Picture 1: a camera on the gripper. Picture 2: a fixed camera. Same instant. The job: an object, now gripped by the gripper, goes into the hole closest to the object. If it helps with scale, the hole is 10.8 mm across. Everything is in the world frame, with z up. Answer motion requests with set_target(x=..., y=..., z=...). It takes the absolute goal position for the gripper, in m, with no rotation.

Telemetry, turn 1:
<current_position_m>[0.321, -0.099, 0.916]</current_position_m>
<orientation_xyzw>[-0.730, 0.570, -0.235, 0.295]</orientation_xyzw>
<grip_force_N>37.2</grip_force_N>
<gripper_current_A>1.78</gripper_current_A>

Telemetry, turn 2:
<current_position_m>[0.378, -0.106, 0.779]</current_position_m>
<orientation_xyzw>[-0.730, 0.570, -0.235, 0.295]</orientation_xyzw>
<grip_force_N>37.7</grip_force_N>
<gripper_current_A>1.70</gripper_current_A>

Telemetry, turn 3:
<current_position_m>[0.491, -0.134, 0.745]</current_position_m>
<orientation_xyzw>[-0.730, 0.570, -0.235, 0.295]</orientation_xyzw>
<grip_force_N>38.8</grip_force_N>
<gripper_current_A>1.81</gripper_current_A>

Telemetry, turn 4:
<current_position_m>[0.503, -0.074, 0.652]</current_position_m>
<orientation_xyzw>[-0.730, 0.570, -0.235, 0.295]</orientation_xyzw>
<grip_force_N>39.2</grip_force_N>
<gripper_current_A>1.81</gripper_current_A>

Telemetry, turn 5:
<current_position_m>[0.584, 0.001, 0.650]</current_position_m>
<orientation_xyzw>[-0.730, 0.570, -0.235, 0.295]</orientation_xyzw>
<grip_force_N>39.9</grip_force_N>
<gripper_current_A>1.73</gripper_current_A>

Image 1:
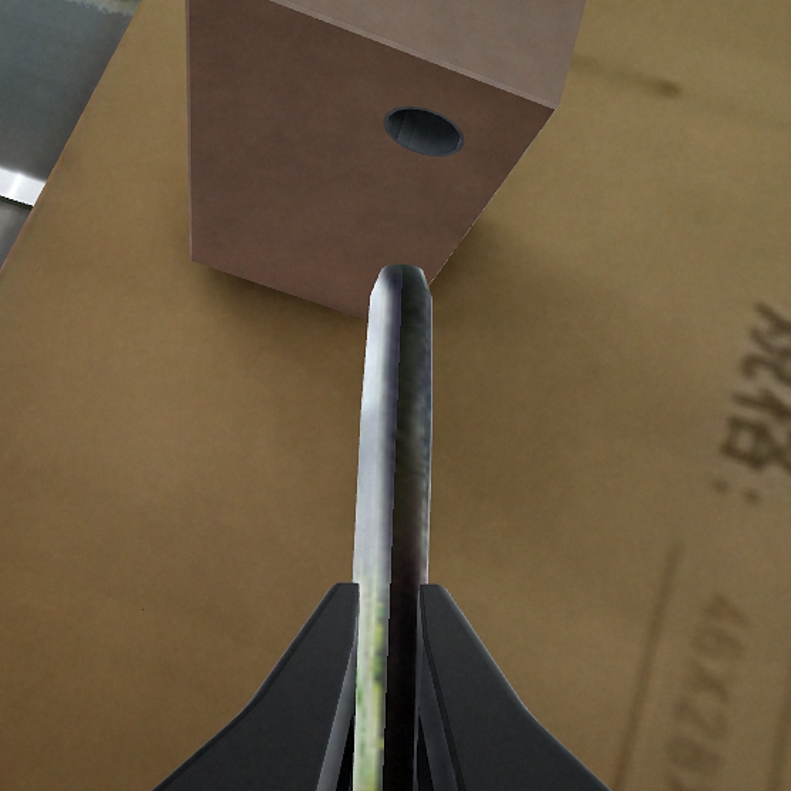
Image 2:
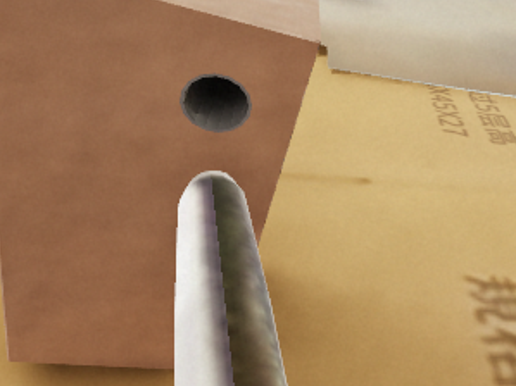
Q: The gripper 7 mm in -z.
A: set_target(x=0.584, y=0.001, z=0.643)
